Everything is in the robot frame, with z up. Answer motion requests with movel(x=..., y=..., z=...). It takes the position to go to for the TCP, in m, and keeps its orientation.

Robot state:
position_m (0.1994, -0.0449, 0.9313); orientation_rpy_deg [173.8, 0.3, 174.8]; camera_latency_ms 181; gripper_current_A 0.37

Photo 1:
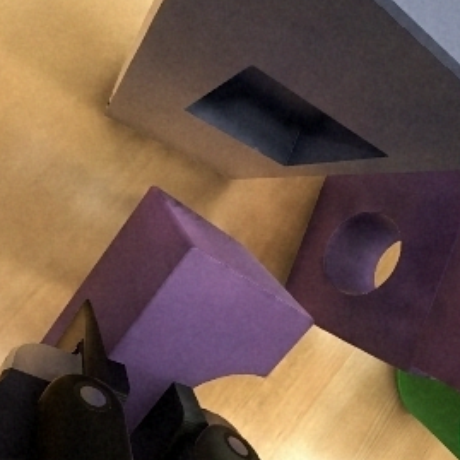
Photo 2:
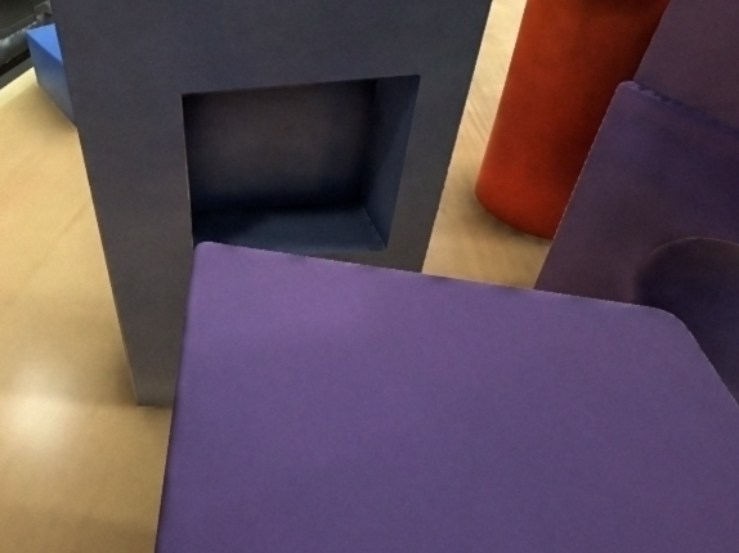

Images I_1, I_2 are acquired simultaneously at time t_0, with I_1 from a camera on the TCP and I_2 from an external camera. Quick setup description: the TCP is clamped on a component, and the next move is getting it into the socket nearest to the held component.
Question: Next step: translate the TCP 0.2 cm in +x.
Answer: movel(x=0.2014, y=-0.0449, z=0.9313)
